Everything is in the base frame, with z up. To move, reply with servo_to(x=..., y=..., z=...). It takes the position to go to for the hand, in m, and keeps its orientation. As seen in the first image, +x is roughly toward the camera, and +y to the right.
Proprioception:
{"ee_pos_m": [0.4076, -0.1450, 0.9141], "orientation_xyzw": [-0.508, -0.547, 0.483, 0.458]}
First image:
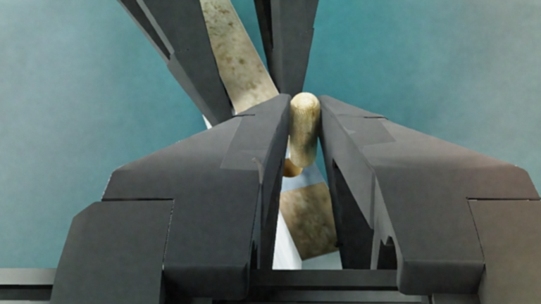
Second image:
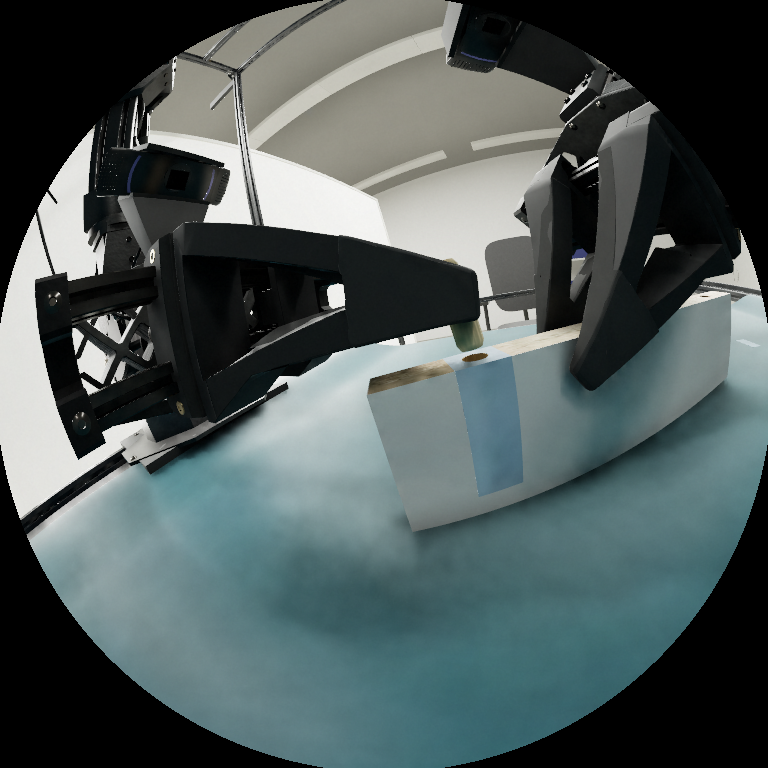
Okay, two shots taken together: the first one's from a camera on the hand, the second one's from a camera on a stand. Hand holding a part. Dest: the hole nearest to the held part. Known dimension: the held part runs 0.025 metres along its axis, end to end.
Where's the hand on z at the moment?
0.9141 m
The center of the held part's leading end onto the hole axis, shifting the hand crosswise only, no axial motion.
servo_to(x=0.4077, y=-0.1488, z=0.9141)
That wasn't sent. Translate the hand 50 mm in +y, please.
servo_to(x=0.4076, y=-0.0950, z=0.9141)
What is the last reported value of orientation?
[-0.508, -0.547, 0.483, 0.458]
